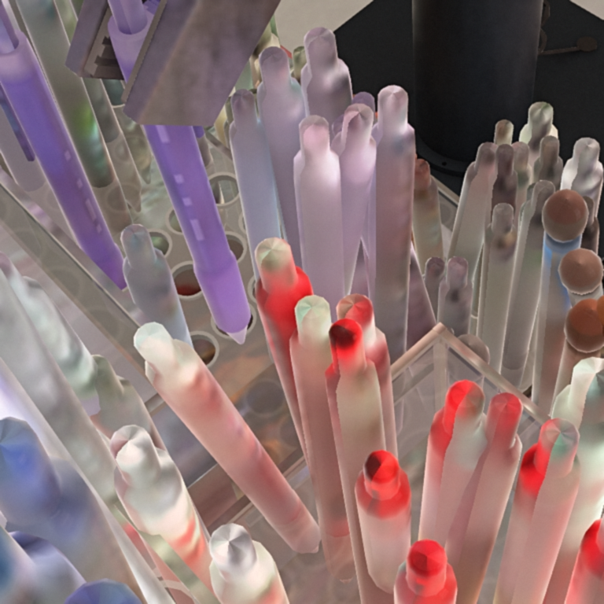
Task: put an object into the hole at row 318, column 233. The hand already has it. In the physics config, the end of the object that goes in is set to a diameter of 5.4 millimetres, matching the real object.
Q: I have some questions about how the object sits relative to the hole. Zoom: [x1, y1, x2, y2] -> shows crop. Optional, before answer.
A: [190, 260, 360, 430]
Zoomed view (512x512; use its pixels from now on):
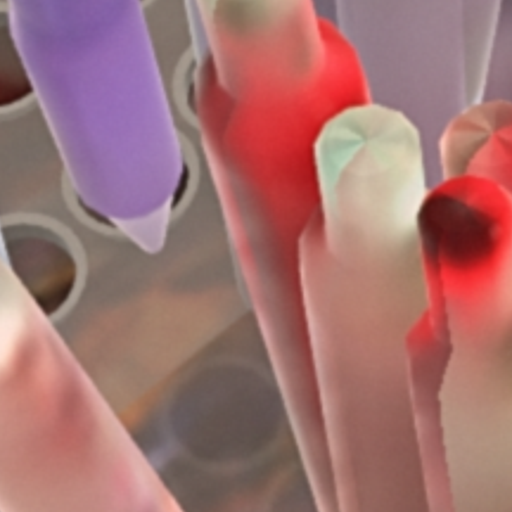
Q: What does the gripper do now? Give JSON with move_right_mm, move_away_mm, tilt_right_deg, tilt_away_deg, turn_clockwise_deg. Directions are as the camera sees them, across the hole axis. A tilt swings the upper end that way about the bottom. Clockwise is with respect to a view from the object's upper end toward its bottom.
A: {"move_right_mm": -0.3, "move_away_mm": 9.7, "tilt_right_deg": 2, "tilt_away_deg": 2, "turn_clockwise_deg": 0}
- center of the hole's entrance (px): (130, 176)
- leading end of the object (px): (154, 248)
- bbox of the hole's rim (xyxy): [72, 126, 188, 226]
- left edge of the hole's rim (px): (73, 192)
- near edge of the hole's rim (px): (144, 224)
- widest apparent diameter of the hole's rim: 118 px
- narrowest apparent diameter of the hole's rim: 98 px
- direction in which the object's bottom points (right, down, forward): [0.11, 0.49, 0.86]
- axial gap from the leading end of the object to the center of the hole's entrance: 1.4 mm
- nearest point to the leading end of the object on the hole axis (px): (128, 168)
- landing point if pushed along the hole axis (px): (156, 256)
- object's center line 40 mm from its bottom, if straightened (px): (89, 19)
